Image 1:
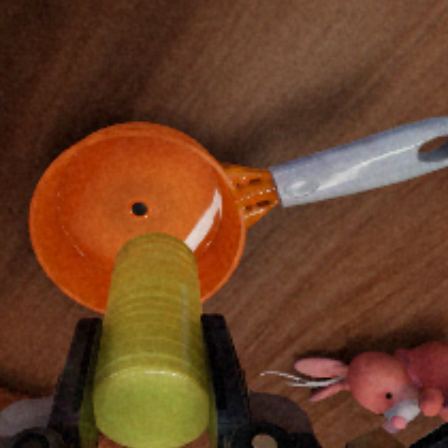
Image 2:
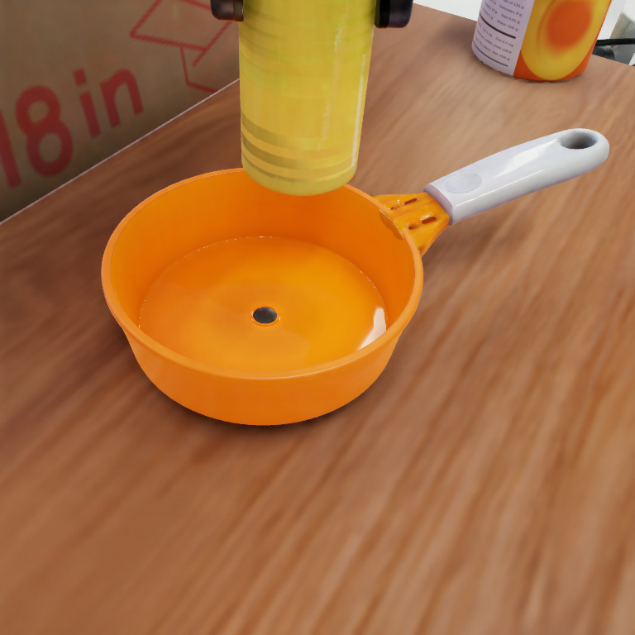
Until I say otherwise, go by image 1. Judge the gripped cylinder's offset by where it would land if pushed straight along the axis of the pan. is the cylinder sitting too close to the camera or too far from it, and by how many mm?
too close to the camera, 3.9 mm
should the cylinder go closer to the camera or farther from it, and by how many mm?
farther from the camera, 3.9 mm
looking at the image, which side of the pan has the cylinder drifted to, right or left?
right
